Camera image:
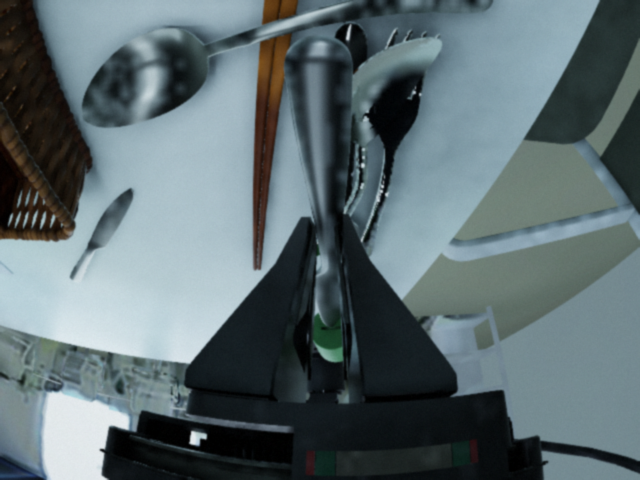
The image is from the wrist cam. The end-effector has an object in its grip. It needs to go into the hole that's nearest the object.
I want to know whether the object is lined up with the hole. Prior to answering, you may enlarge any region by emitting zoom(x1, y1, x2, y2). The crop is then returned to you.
zoom(270, 280, 370, 380)
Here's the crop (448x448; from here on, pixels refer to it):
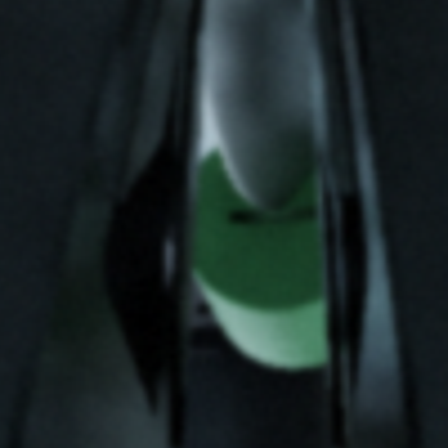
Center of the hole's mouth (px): (276, 215)
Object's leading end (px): (274, 209)
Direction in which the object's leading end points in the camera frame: [0.06, 0.53, 0.85]
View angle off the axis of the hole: 18°
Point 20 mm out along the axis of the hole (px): (266, 180)
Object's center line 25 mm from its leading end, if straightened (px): (261, 163)
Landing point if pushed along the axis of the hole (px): (275, 215)
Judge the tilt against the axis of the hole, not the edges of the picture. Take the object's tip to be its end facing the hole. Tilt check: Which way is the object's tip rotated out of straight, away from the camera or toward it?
The tip is rotated 3° away from the camera.
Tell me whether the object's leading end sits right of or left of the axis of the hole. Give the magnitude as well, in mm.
0.2 mm left
